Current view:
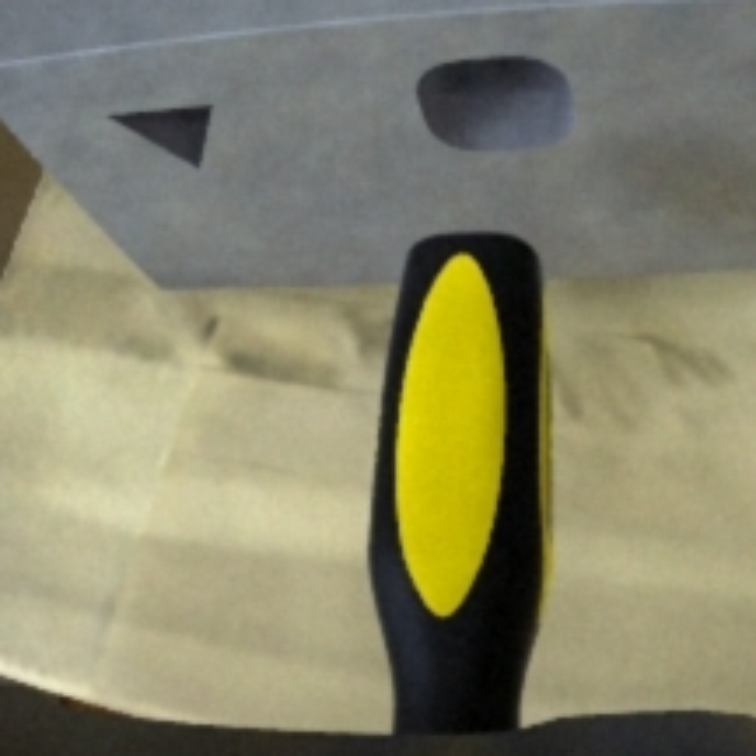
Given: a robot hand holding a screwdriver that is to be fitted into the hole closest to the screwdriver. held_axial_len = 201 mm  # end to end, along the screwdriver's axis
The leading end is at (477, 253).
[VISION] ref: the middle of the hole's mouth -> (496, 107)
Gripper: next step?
Shift the screwdriver 2.1 mm right and 2.8 mm to the near side. Then slide it straight in.
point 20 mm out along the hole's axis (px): (492, 200)
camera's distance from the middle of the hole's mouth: 17.1 cm
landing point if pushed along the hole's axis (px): (485, 115)
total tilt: 0.4°
